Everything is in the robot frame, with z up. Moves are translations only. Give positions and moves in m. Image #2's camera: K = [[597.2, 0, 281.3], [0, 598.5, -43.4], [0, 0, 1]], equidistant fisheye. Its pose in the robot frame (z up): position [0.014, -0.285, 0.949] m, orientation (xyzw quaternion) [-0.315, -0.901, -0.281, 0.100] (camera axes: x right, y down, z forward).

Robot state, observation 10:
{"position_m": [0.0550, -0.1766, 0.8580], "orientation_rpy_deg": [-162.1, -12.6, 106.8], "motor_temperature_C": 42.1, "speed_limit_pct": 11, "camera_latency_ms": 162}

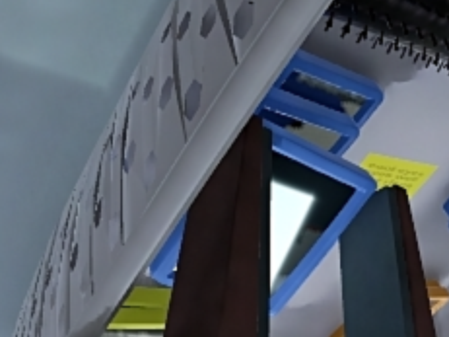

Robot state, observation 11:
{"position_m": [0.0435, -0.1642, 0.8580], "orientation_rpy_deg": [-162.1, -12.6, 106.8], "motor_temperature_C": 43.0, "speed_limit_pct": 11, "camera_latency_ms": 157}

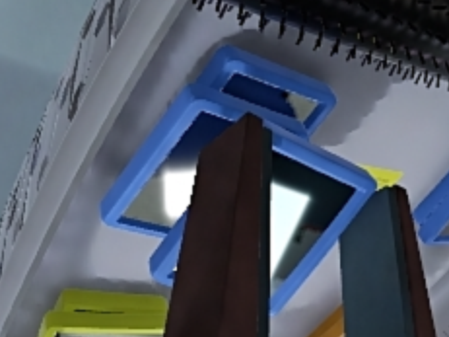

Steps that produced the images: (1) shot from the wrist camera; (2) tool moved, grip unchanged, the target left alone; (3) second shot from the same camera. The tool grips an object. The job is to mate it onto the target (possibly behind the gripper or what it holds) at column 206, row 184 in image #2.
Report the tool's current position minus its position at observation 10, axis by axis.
[-0.0115, 0.0124, 0.0000]
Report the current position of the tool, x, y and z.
[0.0435, -0.1642, 0.8580]
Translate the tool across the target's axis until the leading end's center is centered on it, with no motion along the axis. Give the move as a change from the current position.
[0.0076, -0.0076, 0.0000]
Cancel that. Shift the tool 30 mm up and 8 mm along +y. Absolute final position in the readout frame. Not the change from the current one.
[0.0435, -0.1562, 0.8880]
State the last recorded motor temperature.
43.0 C
